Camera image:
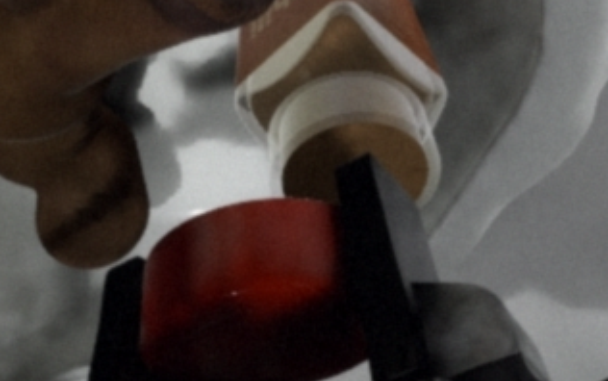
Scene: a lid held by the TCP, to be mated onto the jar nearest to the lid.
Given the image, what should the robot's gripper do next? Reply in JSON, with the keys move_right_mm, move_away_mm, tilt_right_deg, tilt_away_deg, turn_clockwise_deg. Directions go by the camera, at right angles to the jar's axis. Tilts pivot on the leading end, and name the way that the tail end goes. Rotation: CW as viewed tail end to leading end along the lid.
{"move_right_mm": 19.7, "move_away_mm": 1.8, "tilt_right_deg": -4, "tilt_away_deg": -10, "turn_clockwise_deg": 0}
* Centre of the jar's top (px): (355, 180)
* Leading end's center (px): (264, 264)
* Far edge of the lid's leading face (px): (273, 314)
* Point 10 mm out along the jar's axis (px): (361, 215)
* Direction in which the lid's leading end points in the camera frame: [-0.12, -0.66, 0.74]
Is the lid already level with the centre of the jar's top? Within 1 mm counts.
No
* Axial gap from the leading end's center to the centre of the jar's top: 21.0 mm
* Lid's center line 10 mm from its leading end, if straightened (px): (264, 313)
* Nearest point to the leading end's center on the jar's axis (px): (368, 261)
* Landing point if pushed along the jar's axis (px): (265, 181)
